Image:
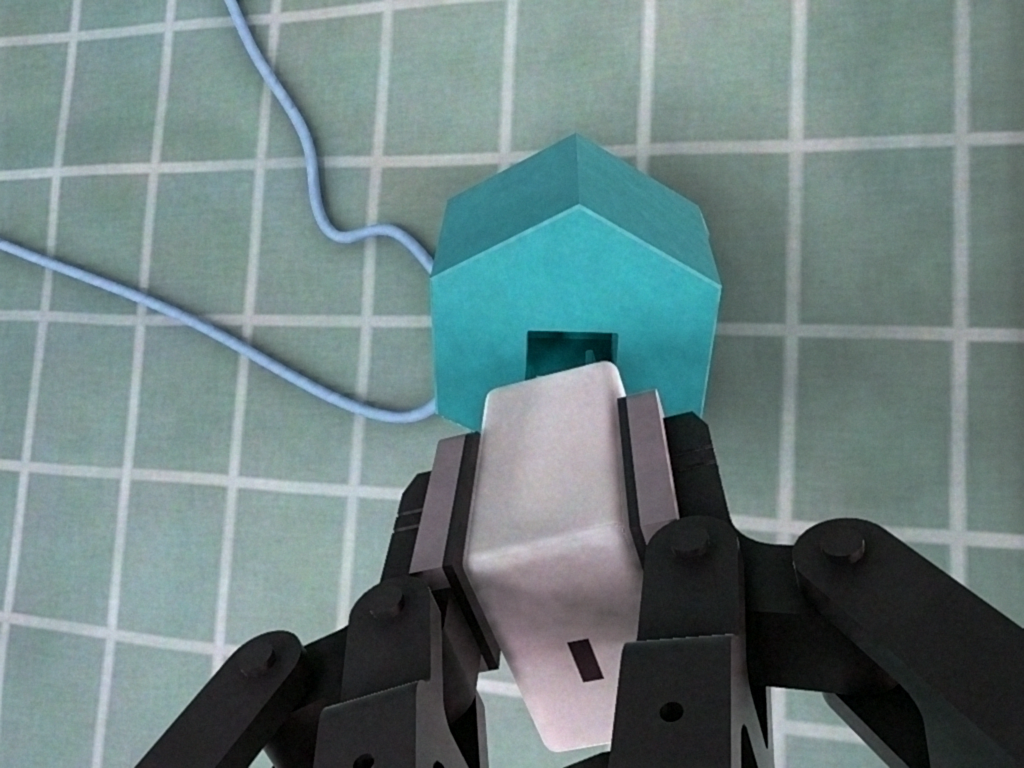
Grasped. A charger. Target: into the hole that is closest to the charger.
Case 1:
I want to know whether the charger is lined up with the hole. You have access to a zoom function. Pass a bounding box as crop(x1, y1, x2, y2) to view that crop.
crop(390, 280, 710, 600)
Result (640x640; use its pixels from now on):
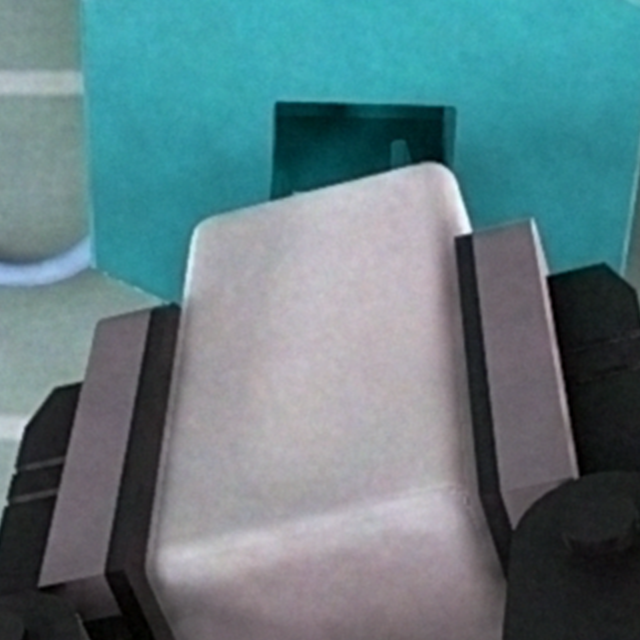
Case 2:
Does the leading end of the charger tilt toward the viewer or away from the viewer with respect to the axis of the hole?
Away
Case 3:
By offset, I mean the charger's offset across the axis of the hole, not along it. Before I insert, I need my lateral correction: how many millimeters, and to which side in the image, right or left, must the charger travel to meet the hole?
1.8 mm, right
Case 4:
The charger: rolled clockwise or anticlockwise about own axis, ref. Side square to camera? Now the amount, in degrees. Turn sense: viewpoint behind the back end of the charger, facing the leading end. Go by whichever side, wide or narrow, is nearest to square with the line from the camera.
17.5° anticlockwise
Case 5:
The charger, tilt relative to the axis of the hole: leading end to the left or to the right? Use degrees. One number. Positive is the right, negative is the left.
0.7
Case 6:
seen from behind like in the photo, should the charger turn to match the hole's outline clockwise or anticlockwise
clockwise
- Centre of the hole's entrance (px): (362,149)
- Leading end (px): (345,180)
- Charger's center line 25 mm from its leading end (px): (343,317)
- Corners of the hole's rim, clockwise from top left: (273,100), (457,106), (450,196), (271,190)
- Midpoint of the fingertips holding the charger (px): (344,397)
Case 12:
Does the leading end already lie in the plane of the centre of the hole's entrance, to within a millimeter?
No
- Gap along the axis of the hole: 5.1 mm
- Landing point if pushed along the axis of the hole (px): (345,152)
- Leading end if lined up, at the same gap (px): (363,176)
